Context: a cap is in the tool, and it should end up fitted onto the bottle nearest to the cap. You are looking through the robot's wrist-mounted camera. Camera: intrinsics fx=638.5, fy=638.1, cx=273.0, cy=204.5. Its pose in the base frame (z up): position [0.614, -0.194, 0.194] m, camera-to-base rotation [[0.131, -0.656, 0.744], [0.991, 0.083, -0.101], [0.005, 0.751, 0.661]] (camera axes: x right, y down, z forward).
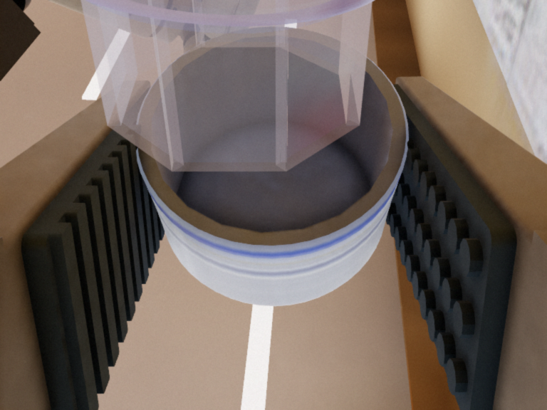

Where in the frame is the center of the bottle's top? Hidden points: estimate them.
[237, 97]
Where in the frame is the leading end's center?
[271, 124]
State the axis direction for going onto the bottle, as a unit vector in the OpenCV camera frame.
[0.00, -0.75, -0.66]
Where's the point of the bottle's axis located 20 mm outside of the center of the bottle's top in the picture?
[243, 228]
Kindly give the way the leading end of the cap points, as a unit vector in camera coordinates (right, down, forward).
[-0.02, -0.49, -0.87]
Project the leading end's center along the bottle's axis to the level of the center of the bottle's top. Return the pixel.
[270, 75]
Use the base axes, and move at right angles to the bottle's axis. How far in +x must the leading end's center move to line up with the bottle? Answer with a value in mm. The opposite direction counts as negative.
-5
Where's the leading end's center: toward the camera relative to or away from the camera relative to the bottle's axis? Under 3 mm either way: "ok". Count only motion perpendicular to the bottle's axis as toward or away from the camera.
Away
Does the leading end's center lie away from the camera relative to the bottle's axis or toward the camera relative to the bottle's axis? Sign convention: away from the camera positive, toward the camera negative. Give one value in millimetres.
5
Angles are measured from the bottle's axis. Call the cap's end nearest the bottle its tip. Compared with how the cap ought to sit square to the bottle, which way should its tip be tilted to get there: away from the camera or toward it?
Away from the camera
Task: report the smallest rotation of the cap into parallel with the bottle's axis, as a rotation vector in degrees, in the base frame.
[-2, -19, 0]
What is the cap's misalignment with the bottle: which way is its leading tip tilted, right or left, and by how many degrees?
Left, 2 degrees
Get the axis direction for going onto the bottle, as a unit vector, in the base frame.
[0.00, 0.00, -1.00]
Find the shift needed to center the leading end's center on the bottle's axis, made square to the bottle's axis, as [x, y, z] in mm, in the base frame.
[-5.2, -3.0, 0.0]
